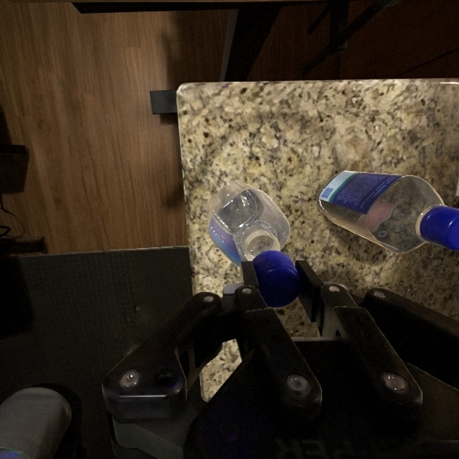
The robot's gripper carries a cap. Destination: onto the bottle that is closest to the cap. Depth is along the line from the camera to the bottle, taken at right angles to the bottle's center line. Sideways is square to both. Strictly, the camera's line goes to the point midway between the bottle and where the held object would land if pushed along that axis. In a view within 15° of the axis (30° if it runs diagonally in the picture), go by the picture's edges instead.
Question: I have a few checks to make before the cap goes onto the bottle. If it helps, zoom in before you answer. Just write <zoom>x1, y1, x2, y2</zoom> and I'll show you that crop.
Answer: <zoom>210, 220, 320, 330</zoom>
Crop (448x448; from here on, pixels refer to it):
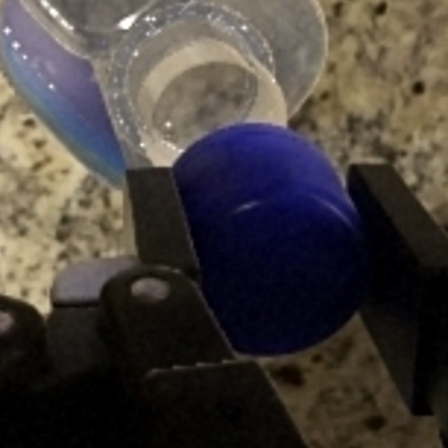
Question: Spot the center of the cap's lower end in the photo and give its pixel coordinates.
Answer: [248, 206]
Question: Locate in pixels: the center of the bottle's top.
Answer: [214, 123]
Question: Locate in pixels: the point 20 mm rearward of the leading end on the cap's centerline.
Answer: [273, 273]
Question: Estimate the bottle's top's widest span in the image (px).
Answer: 148 px
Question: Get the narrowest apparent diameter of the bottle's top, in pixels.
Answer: 136 px
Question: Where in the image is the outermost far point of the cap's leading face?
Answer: [290, 273]
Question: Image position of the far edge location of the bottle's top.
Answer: [249, 181]
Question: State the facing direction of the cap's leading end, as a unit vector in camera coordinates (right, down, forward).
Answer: [-0.03, -0.34, 0.94]
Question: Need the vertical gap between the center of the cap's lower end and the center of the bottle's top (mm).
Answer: 9.0 mm
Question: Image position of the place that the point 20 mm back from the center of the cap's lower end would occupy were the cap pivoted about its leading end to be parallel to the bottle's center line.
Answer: [281, 262]
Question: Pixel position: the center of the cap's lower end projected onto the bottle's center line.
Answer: [226, 141]
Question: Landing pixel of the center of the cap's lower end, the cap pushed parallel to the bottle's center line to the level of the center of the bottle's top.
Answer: [236, 184]
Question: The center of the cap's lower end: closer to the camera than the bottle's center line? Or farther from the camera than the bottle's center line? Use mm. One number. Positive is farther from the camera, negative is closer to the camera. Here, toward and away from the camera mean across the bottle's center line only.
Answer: 12.0
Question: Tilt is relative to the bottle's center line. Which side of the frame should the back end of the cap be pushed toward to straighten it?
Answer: Right
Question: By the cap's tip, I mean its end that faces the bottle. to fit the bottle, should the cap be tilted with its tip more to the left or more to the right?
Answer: left
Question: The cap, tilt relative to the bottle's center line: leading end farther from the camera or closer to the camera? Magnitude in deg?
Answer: closer, 2.7°
